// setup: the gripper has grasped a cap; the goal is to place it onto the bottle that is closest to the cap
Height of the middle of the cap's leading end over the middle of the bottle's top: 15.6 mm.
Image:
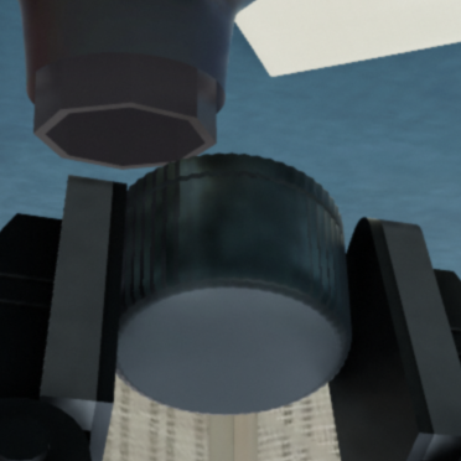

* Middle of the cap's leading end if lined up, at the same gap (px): (122, 248)
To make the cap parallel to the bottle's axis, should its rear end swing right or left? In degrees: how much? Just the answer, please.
0°
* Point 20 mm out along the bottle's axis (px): (121, 281)
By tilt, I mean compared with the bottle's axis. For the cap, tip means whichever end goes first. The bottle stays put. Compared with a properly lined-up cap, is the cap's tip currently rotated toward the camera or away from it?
The tip is rotated 24° away from the camera.
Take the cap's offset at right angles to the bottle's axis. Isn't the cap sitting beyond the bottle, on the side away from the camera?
No
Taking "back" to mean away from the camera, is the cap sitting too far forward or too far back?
too far forward
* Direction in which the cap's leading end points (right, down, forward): [-0.06, -0.79, 0.61]
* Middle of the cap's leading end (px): (226, 234)
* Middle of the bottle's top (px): (125, 139)
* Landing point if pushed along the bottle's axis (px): (227, 120)
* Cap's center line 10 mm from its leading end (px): (227, 295)
